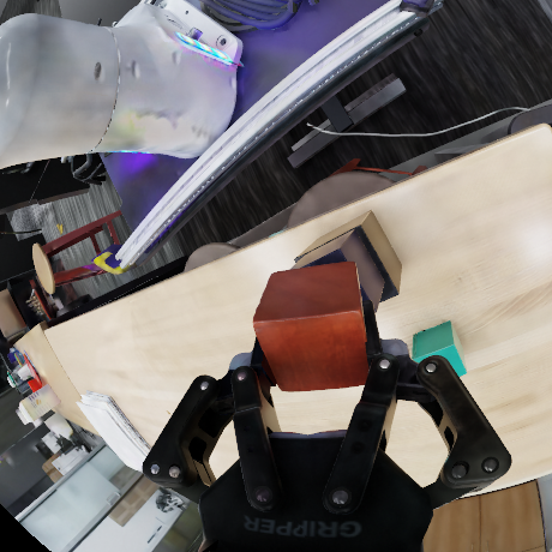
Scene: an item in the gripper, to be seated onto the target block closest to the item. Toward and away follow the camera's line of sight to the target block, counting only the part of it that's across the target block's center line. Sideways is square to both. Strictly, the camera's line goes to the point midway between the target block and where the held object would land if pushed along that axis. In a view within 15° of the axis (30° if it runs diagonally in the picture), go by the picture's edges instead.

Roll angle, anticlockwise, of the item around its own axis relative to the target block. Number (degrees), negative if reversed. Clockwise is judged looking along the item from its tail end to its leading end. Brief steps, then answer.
Across its leading end, its midline runs from (281, 306) to (361, 295)
Matched to the target block, that would run from (287, 317) to (356, 283)
So it's rolled about 21° clockwise
So: -21
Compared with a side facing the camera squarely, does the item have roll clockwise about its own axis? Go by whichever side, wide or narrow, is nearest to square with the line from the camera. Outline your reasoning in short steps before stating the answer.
Across its leading end, its midline runs from (281, 306) to (361, 295)
Square to the camera, that would run from (280, 297) to (361, 304)
So it's rolled about 15° anticlockwise
So: No
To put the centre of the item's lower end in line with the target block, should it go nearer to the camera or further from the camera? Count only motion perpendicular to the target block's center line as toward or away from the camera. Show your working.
Leading end at (320, 301), target block at (327, 296)
Gap along the axis ≈ 14.6 mm
Pushed straight on, it lands at (327, 291)
Its miss has a component of 4.0 px nearer to the camera
Scale that way ≈ 1.3 px/mm
Offset = 4.0 / 1.3 = 3.1 mm
So: Further
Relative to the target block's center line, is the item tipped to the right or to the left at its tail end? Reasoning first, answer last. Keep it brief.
Leading end at (320, 301)
30 mm back along its center line: (318, 332)
If it were straight, that would be at (303, 327)
The difference has a component of 15.0 px to the right
At about 1.9 px/mm, that's 15.0 / 1.9 = 7.9 mm
Its tail end leans asin(7.9 / 30) = 15° that way, so its leading end points to the left
So: Right
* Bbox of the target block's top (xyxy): [279, 248, 377, 335]
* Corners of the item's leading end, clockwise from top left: (271, 271), (355, 258), (366, 327), (291, 336)
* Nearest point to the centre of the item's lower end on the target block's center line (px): (320, 306)
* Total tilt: 15°
